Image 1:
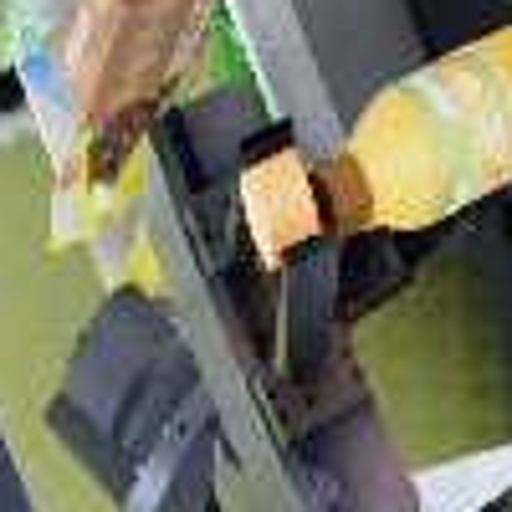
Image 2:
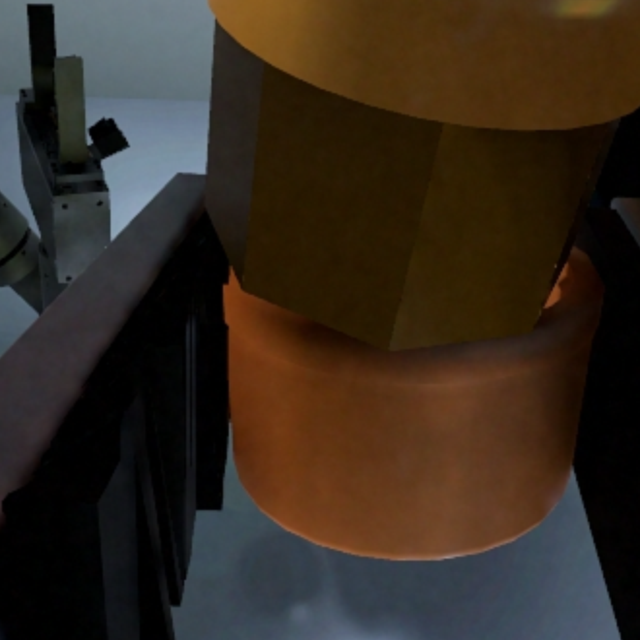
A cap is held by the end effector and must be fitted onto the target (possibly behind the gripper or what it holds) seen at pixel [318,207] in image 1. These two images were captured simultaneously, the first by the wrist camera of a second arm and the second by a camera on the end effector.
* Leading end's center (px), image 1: (304, 198)
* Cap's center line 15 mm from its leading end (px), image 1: (265, 217)
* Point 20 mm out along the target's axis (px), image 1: (274, 234)
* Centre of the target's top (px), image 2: (390, 233)
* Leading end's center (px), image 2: (409, 263)
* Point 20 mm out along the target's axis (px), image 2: (345, 429)
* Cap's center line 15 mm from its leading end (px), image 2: (402, 423)
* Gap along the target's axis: 7.0 mm
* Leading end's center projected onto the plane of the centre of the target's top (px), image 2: (428, 188)
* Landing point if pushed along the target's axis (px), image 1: (320, 188)
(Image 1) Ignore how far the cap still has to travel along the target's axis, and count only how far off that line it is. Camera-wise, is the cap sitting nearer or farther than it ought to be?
nearer
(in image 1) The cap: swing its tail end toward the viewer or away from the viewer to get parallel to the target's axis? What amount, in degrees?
Toward, 17°
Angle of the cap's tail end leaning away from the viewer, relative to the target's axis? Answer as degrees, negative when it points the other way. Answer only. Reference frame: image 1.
17
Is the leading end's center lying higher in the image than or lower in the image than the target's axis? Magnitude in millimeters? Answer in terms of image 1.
Higher, 4.8 mm
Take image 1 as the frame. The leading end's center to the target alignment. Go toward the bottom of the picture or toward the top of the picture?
Down
